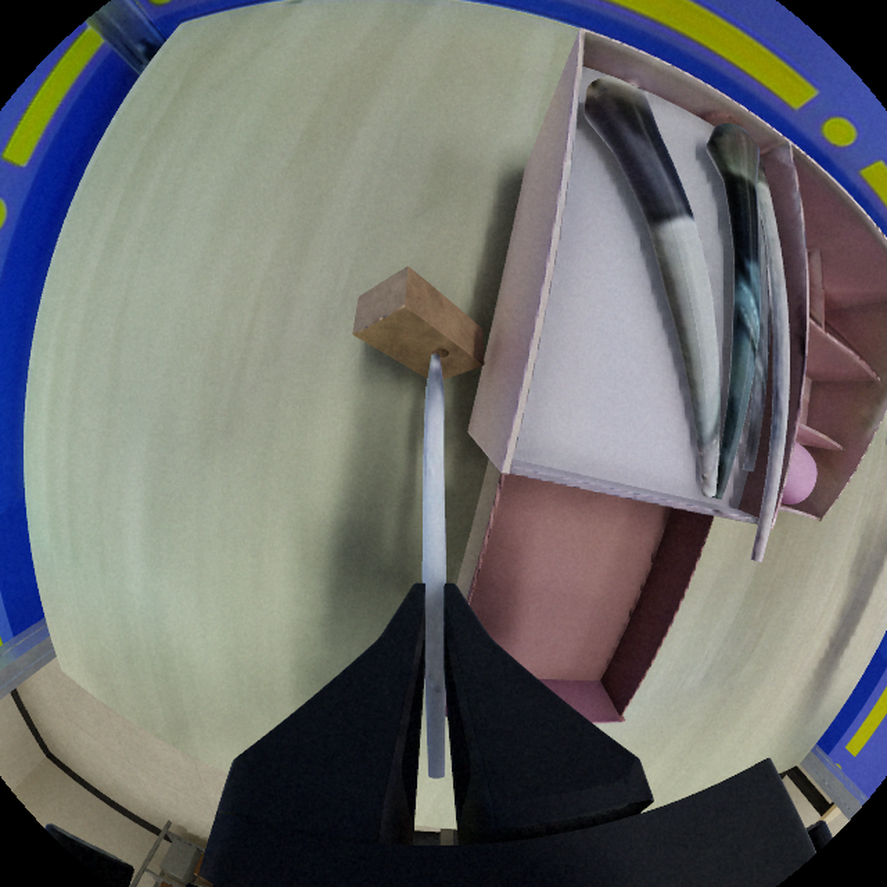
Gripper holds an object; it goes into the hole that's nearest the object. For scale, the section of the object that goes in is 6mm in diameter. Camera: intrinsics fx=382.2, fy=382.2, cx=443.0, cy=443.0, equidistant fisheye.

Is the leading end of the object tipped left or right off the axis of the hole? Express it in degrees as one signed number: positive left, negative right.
0.6
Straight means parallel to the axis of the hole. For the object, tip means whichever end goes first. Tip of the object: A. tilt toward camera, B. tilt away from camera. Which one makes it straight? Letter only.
A
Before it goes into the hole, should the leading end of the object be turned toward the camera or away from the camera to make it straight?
toward
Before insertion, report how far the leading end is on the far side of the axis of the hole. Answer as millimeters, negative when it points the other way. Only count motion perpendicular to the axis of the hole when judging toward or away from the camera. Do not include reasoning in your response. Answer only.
-7.9
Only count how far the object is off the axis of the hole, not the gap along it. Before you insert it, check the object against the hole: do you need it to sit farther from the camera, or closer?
Farther
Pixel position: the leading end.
(435, 356)
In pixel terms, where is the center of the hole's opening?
(440, 353)
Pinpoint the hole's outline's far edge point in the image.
(440, 357)
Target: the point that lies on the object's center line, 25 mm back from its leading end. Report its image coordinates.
(435, 414)
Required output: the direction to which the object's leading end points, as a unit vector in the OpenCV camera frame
[0.00, -0.91, 0.42]
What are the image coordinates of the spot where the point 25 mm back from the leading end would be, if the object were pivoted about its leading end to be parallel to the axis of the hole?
(434, 417)
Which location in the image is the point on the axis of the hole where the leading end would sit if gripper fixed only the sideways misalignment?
(440, 367)
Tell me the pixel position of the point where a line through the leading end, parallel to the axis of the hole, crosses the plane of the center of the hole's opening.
(435, 341)
